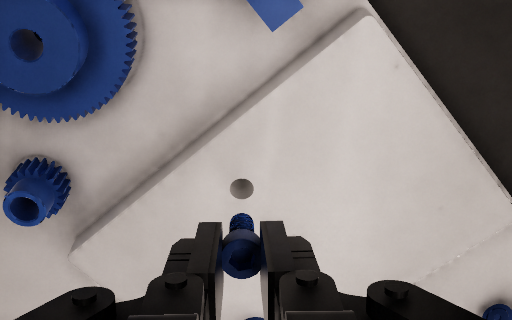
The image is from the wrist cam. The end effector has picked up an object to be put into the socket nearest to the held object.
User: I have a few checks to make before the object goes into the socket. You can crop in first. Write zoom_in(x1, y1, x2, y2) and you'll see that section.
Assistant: zoom_in(170, 160, 330, 320)
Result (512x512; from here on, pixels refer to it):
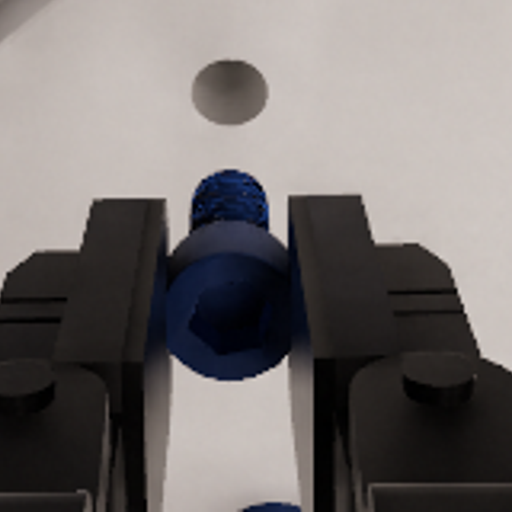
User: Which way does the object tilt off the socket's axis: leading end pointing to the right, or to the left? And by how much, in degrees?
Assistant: 0 degrees
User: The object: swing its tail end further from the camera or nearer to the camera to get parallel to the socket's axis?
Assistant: Further
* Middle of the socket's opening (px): [229, 93]
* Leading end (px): [229, 204]
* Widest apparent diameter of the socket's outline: 76 px
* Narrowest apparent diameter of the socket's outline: 65 px
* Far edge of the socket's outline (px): [229, 126]
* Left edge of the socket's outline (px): [191, 93]
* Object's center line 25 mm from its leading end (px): [227, 304]
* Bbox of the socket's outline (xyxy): [191, 60, 267, 125]
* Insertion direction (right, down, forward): [-0.02, -0.46, 0.89]
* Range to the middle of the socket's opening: 20.3 cm
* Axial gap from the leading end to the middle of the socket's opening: 23.1 mm
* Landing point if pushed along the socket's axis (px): [229, 94]
